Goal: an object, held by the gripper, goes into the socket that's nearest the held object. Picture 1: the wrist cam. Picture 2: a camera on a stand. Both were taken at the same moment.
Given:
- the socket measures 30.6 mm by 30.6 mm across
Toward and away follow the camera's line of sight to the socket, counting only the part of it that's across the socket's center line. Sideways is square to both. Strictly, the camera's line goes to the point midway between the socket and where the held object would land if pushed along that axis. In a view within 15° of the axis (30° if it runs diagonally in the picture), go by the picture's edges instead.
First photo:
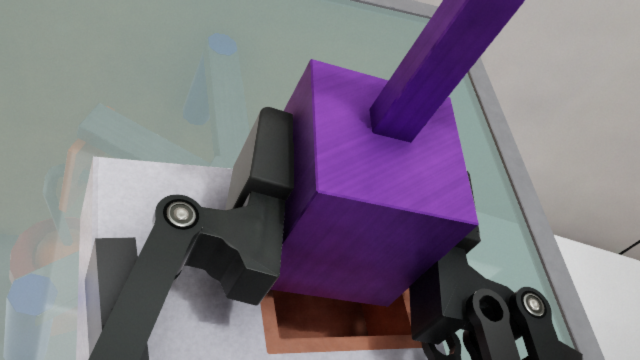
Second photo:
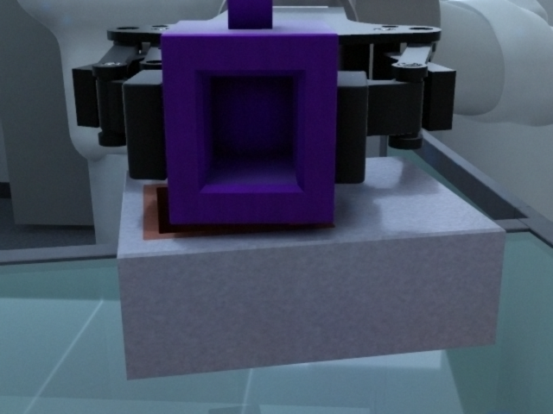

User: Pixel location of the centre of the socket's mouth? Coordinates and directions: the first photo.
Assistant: (335, 268)

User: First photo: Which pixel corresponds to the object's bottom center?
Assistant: (319, 234)

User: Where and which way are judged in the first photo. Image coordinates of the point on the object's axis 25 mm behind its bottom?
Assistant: (370, 167)

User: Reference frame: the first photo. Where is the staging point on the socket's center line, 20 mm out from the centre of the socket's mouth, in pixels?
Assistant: (377, 221)

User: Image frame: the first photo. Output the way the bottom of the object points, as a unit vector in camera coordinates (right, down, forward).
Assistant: [-0.38, 0.56, 0.73]

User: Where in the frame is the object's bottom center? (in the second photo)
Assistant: (252, 198)

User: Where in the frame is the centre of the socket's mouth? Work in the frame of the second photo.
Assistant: (230, 204)

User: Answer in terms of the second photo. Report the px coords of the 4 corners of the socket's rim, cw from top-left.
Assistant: (156, 187), (288, 180), (317, 223), (158, 233)

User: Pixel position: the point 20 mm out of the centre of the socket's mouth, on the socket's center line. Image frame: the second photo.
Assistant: (228, 110)

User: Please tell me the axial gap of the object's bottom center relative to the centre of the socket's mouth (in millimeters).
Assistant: 3.1

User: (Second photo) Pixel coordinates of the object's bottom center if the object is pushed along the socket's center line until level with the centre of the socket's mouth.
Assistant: (253, 212)

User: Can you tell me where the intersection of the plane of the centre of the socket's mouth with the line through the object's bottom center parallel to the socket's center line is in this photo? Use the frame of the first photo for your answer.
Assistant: (314, 241)

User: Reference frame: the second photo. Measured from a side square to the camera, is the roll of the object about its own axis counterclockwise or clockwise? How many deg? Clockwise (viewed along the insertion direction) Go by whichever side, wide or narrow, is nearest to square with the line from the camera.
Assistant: 0.9° clockwise

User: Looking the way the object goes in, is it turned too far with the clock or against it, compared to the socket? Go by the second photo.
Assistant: With it

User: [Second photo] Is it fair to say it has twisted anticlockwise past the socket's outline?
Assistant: No

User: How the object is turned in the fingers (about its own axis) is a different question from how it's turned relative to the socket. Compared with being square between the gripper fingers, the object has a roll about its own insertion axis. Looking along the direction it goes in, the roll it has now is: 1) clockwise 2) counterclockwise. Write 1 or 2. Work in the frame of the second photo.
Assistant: 2

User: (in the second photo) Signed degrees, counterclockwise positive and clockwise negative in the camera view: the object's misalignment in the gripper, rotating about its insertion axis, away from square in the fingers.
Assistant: 4.9°

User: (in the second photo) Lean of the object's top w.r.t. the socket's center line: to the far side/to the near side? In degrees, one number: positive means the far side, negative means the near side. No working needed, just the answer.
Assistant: -0.3

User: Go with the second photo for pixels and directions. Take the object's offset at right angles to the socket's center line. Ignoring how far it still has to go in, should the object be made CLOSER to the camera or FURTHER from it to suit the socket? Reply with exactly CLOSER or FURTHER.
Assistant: FURTHER

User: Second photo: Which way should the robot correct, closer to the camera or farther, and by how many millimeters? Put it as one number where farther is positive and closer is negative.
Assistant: +6.1 mm

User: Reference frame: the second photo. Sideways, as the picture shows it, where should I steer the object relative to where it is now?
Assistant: Further left

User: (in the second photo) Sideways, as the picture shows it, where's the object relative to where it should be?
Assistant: Too far right
